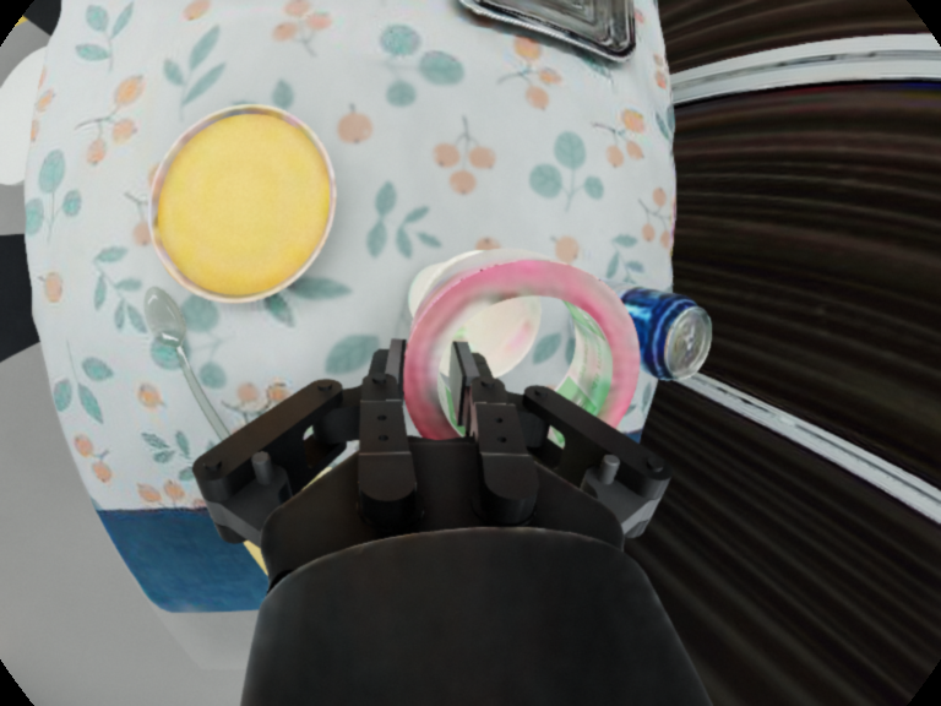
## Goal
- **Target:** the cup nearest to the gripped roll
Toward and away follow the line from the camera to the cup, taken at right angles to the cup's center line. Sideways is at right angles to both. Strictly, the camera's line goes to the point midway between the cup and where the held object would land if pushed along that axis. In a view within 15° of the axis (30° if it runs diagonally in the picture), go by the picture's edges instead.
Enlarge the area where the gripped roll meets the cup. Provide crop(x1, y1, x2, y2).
crop(340, 150, 680, 490)
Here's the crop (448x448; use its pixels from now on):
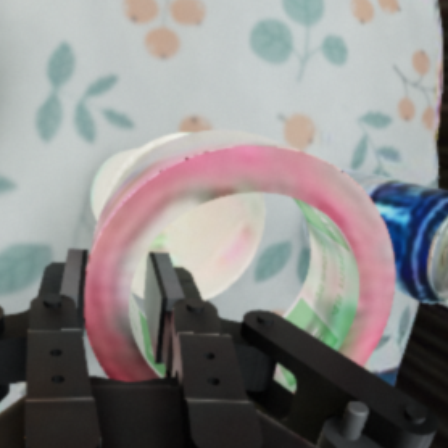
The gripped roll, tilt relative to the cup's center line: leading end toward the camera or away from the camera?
Away
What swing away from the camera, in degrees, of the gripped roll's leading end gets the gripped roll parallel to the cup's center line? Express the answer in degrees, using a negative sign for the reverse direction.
-10
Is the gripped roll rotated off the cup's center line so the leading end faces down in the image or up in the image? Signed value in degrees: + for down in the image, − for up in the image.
-10
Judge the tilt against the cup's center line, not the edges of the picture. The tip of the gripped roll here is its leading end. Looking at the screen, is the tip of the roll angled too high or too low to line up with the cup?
Too high
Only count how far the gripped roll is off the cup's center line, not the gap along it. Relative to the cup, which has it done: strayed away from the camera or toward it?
away
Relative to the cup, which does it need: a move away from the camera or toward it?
toward
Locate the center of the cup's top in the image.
[188, 222]
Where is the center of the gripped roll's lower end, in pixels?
[221, 262]
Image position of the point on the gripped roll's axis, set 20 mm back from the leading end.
[232, 280]
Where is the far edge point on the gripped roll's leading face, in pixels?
[315, 320]
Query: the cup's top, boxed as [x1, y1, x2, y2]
[99, 133, 266, 306]
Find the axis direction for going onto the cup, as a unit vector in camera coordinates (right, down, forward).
[-0.35, -0.28, 0.89]
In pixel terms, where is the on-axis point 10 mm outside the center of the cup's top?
[197, 226]
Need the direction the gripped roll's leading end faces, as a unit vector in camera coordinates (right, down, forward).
[-0.12, -0.35, 0.93]
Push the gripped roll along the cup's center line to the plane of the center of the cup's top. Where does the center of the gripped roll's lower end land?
[199, 248]
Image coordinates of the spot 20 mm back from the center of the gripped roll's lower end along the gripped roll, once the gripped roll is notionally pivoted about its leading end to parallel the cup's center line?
[244, 276]
